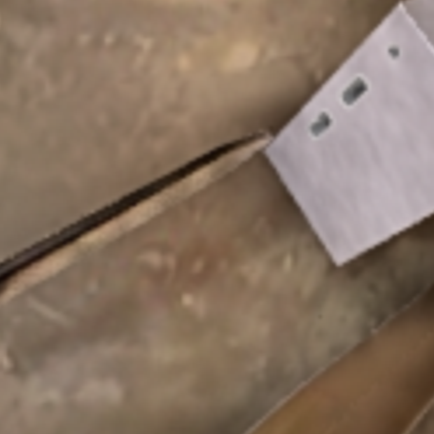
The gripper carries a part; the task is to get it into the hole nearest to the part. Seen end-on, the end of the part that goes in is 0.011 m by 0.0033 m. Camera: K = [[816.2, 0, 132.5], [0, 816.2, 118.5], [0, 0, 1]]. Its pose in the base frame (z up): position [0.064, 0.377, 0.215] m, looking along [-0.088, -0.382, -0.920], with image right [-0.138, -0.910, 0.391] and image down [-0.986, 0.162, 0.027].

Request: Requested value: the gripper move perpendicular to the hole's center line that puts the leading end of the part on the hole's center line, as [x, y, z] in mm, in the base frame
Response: [0.0, 0.0, -0.1]

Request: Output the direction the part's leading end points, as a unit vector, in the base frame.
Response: [0.26, -0.96, 0.00]

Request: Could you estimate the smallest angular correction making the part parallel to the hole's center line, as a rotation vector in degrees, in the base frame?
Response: [0, 0, -1]

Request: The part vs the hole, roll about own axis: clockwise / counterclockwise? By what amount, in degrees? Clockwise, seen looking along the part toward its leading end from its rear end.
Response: Can't tell exactly from this view: probably between 2° counterclockwise and 33° counterclockwise. A closer look or another angle would help.

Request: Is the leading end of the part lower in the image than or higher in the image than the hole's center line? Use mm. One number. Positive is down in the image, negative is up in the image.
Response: 0

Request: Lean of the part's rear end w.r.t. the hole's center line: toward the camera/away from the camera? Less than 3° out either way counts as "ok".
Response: ok

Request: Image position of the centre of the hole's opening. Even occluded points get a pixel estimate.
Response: (353, 91)

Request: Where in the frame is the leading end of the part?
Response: (270, 134)

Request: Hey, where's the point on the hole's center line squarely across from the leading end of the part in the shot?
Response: (270, 134)

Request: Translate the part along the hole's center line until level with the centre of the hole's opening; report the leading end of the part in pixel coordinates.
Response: (353, 91)
